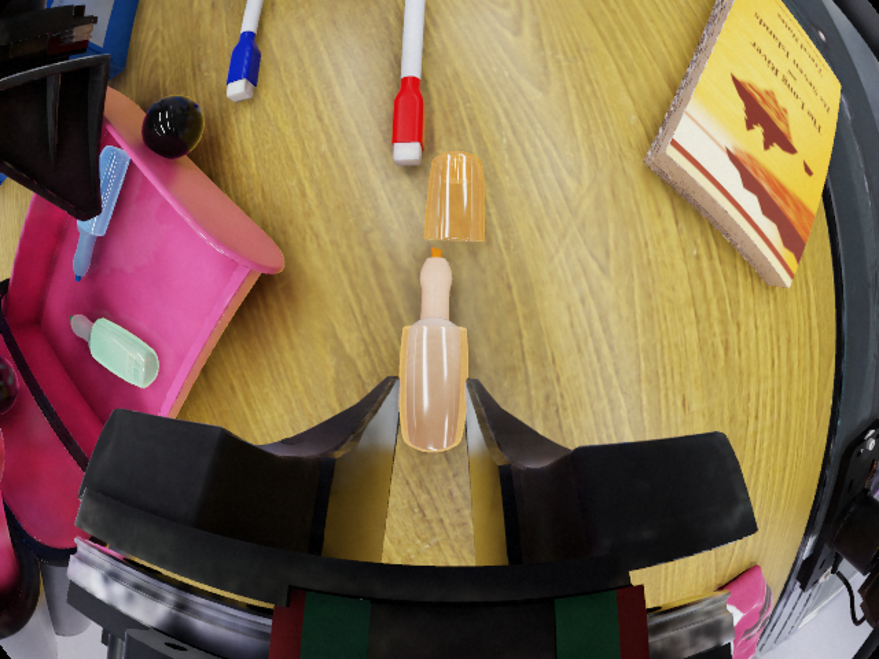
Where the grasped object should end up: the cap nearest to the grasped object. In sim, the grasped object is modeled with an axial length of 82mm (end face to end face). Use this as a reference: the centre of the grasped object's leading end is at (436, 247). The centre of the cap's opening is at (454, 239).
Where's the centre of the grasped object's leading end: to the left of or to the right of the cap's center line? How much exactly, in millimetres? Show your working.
Leading end at (436, 247), cap at (454, 239)
Gap along the axis ≈ 3.4 mm
Pushed straight in, it lands at (436, 239)
Its miss has a component of 17.1 px to the left
Scale that way ≈ 2.43 px/mm
Offset = 17.1 / 2.43 = 7.0 mm
Final answer: left, 7.0 mm

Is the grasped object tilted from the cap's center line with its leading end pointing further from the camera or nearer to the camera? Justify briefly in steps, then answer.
If it were straight, the grasped object would be seen about 88° from end-on
It's seen about 71° from end-on
Its tail end leans 88 - 71 = 17° nearer to the camera, so its leading end points further from the camera
Final answer: further
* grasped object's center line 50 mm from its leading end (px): (433, 370)
